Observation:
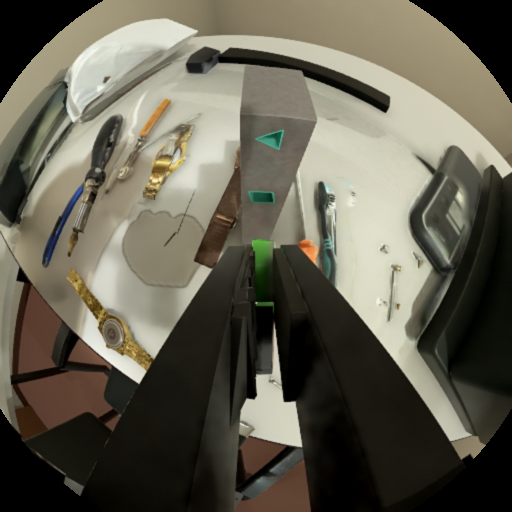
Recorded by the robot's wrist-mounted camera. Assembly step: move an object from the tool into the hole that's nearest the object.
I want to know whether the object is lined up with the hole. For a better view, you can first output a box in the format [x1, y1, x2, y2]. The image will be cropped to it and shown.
[170, 130, 380, 340]
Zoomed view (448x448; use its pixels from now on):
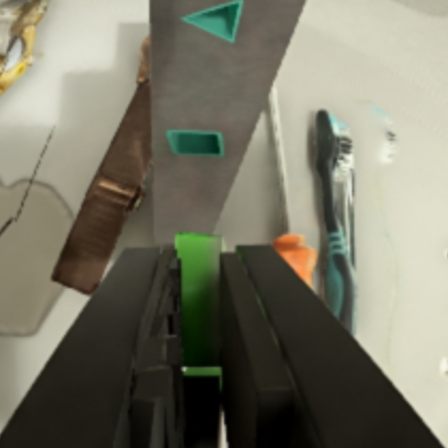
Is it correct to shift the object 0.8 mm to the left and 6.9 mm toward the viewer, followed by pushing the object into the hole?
Not yet. That move goes the wrong way. Move the object 0.8 mm to the left and 6.9 mm away from the viewer. Then guide it straight in.
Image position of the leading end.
(201, 235)
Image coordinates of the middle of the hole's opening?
(196, 143)
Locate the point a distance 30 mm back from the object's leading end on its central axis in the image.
(200, 392)
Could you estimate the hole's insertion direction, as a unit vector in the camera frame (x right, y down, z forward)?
[0.01, -0.98, 0.22]
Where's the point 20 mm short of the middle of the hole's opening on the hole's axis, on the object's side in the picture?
(197, 226)
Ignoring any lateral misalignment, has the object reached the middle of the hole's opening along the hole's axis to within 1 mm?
No
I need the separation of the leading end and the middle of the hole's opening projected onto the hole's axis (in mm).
24.2 mm
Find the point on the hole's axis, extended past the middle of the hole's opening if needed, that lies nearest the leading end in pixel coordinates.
(197, 245)
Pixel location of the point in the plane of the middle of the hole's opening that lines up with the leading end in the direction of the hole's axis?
(200, 128)
